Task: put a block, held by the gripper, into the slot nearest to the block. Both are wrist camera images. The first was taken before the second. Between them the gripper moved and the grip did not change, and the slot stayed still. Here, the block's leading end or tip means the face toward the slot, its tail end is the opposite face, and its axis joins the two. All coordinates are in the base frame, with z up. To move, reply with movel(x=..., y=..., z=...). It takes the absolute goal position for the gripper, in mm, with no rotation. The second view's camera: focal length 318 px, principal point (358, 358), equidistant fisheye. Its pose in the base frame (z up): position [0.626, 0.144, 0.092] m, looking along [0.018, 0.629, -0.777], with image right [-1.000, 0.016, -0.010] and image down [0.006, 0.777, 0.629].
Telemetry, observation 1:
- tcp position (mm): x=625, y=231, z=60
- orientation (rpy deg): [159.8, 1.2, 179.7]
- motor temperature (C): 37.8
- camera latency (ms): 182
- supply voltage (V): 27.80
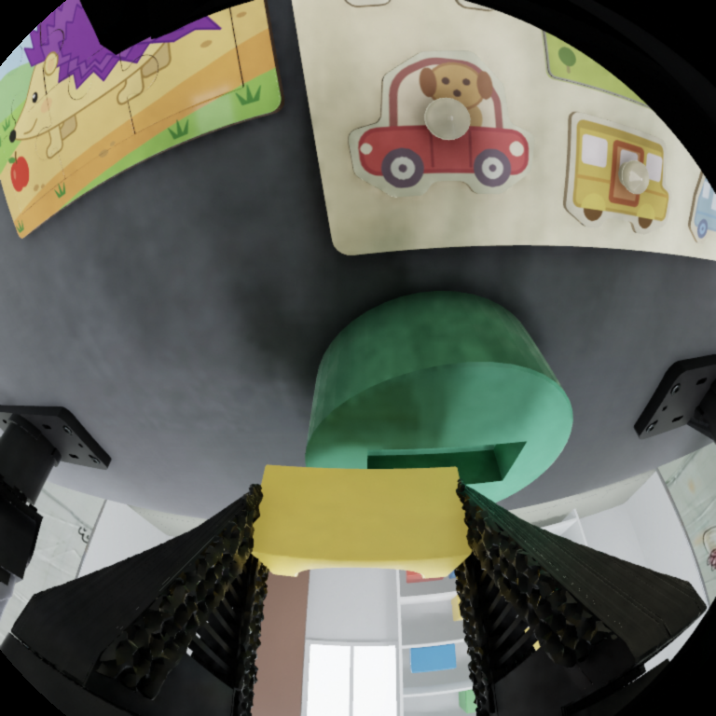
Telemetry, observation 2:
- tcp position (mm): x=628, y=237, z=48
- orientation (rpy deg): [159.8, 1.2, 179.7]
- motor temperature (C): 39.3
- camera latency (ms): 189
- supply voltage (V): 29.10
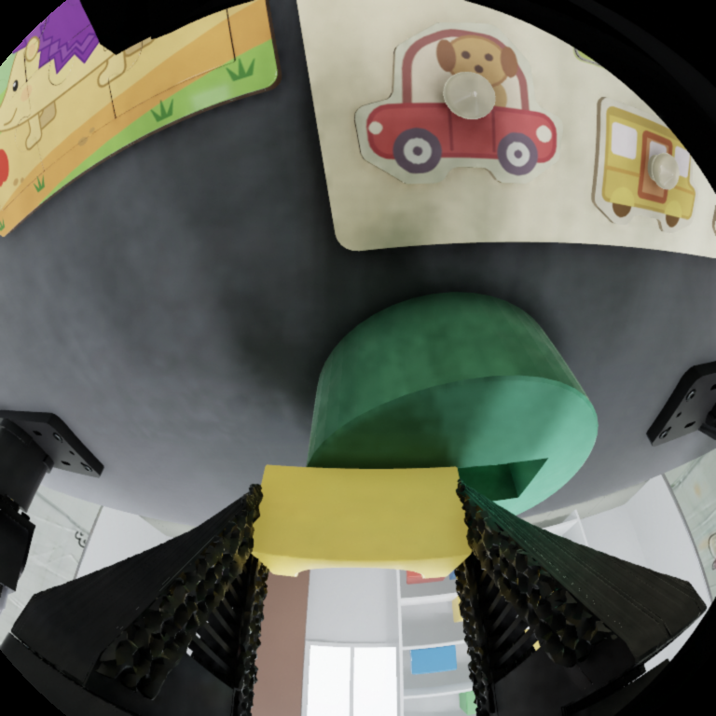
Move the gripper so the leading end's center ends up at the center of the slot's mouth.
movel(x=594, y=241, z=47)

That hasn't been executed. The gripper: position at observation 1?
x=625, y=231, z=60
